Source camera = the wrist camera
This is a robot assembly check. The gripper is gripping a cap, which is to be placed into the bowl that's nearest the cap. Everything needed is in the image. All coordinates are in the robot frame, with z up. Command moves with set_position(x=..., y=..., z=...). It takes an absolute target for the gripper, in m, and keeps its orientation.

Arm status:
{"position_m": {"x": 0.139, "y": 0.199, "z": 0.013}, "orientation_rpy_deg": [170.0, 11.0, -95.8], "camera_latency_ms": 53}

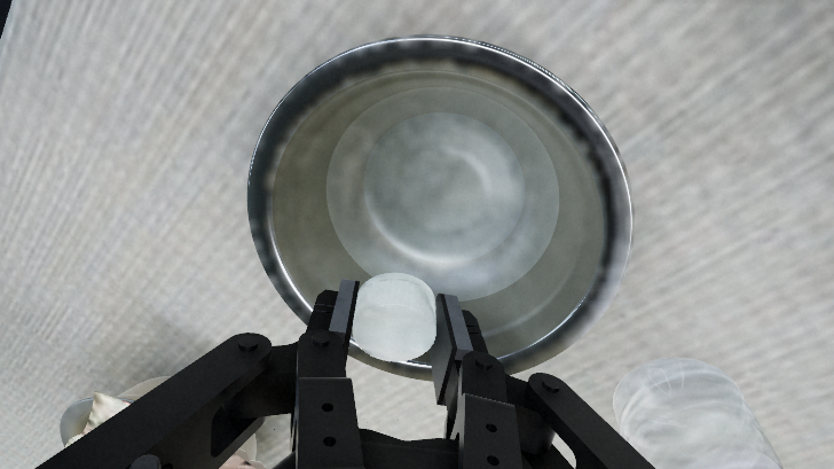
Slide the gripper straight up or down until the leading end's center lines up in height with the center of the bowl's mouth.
set_position(x=0.139, y=0.199, z=0.010)
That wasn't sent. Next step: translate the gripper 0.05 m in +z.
set_position(x=0.139, y=0.199, z=0.063)
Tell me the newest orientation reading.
[170.0, 11.0, -95.8]
